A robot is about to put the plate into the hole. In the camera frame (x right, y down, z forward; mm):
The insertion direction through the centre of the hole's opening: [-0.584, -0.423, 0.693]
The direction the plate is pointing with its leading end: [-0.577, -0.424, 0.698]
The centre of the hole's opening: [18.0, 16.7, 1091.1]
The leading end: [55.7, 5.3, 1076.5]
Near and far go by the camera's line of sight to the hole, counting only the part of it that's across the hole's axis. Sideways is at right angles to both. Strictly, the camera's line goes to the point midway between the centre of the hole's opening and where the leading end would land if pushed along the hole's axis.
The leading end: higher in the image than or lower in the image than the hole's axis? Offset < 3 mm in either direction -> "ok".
Higher

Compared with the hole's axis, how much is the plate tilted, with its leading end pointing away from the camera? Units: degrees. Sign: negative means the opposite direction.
0

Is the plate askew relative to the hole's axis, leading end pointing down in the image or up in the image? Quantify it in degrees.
0°

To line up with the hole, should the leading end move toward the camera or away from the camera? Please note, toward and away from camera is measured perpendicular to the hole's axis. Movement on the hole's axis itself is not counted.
Toward
